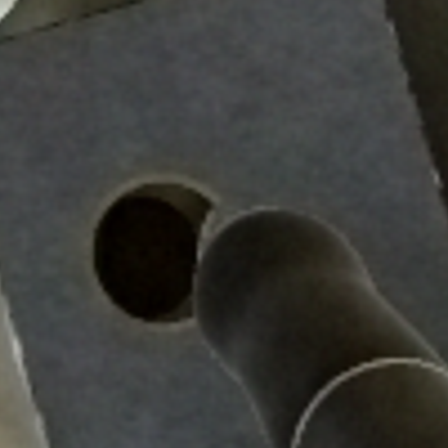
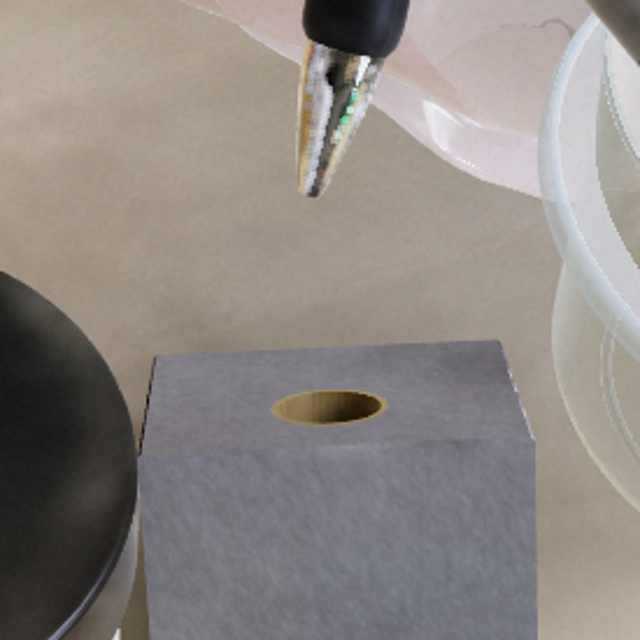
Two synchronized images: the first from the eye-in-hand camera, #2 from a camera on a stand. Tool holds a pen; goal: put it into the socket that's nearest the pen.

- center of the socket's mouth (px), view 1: [163, 252]
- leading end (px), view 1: [225, 219]
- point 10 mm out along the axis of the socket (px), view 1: [173, 250]
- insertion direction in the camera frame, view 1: [-0.04, -0.02, 1.00]
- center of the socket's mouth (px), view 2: [329, 407]
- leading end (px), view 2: [308, 194]
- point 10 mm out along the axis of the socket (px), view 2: [325, 326]
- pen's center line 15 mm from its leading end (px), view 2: [340, 70]
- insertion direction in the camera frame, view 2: [0.04, 0.94, 0.33]
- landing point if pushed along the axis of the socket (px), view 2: [318, 399]
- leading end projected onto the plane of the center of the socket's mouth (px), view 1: [191, 229]
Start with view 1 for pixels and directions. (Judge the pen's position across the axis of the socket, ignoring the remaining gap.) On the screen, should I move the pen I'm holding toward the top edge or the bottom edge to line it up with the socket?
bottom
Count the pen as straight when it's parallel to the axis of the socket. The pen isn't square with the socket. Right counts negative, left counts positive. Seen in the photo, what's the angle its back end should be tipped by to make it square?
3°
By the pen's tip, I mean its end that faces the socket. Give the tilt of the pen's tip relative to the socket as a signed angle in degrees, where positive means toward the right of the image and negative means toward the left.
-3°
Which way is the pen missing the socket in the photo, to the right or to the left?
It's missing it to the right.
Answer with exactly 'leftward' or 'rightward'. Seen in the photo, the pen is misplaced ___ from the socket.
rightward
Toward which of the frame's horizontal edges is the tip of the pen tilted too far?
Toward the top edge
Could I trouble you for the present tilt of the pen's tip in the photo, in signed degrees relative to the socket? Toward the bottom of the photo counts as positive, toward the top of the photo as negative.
-16°
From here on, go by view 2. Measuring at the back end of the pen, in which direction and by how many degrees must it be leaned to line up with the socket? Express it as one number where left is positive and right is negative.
+16°
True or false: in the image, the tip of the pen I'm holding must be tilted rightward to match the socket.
True
